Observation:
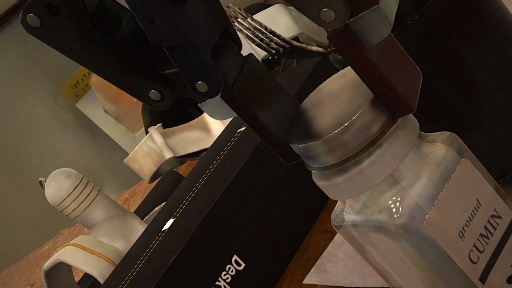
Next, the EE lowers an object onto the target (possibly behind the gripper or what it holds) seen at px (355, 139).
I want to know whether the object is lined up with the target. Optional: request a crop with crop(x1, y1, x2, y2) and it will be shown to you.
crop(290, 50, 460, 220)
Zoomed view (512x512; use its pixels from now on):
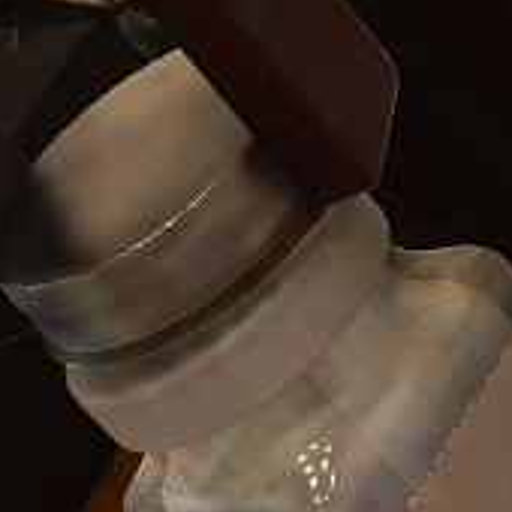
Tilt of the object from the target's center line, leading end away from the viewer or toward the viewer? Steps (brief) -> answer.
If it were straight, the object would be seen about 69° from end-on
It's seen about 65° from end-on
Its back end leans 69 - 65 = 4° toward the viewer, so its leading end points away from the viewer
Answer: Away
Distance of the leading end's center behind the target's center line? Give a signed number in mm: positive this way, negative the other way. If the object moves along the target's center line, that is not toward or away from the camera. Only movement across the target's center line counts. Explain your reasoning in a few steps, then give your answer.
Leading end at (195, 231), target at (196, 269)
Gap along the axis ≈ 2.4 mm
Pushed straight on, it lands at (208, 246)
Its miss has a component of 9.8 px away from the viewer
Scale that way ≈ 3.18 px/mm
Offset = 9.8 / 3.18 = 3.1 mm
Answer: 3.1
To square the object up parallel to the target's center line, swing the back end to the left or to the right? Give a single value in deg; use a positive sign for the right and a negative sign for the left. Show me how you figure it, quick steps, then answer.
Leading end at (195, 231)
10 mm back along its center line: (144, 170)
If it were straight, that would be at (141, 170)
The difference has a component of 2.2 px to the right
At about 8.83 px/mm, that's 2.2 / 8.83 = 0.2 mm
Its back end leans asin(0.2 / 10) = 1° that way, so its leading end points to the left
Answer: -1
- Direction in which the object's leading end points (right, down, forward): [0.63, 0.69, 0.36]
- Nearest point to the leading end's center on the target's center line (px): (183, 255)
